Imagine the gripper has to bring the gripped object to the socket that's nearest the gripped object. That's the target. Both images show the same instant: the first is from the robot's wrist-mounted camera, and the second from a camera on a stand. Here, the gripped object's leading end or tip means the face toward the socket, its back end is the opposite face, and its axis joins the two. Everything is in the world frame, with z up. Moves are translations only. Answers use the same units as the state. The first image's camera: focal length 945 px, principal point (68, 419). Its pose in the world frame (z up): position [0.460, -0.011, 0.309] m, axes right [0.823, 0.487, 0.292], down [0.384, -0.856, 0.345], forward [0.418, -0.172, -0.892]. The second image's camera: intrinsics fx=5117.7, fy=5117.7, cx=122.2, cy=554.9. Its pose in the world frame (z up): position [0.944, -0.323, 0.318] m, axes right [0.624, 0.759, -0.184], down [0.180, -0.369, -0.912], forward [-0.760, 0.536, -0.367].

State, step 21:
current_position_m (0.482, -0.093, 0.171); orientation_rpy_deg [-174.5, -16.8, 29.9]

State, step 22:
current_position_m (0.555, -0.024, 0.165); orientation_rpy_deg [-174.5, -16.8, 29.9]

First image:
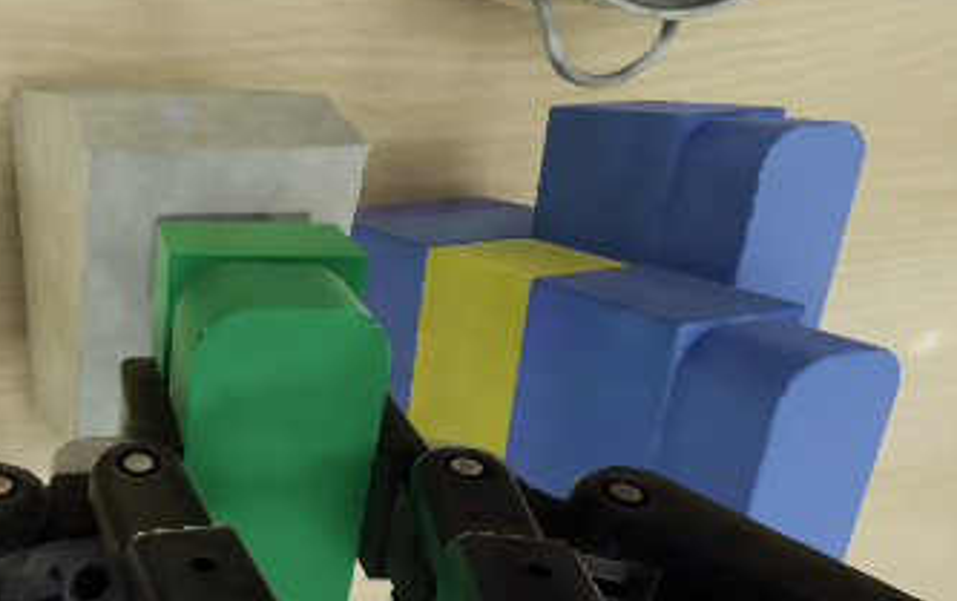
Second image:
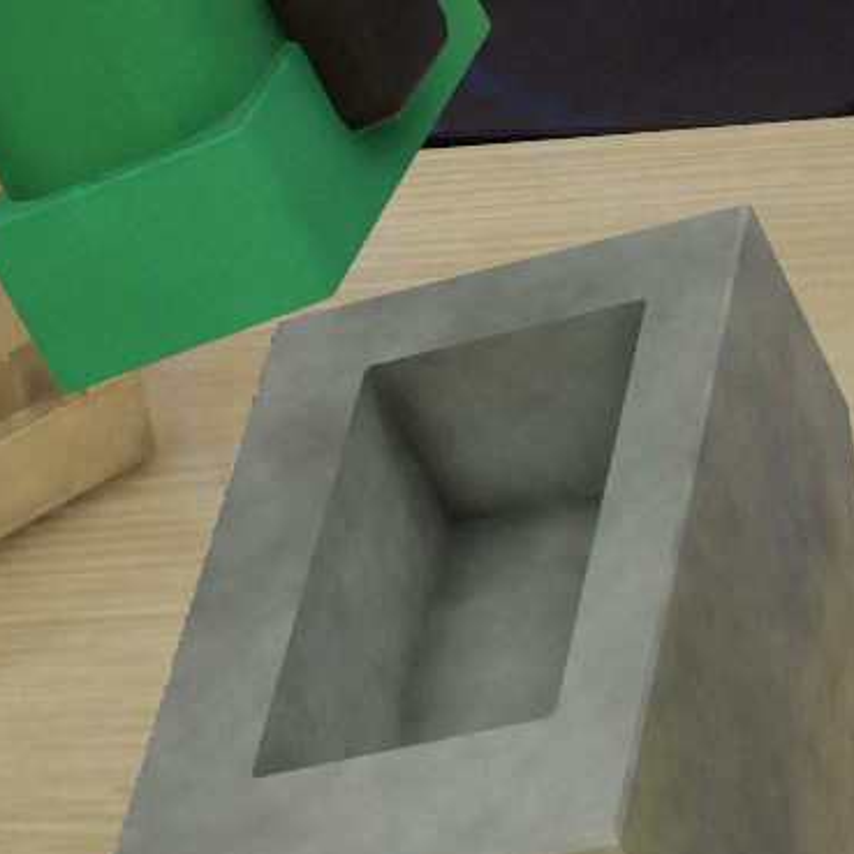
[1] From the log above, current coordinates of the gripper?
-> (0.555, -0.024, 0.165)
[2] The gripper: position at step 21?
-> (0.482, -0.093, 0.171)
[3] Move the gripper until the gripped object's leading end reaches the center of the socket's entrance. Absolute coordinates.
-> (0.568, -0.020, 0.130)
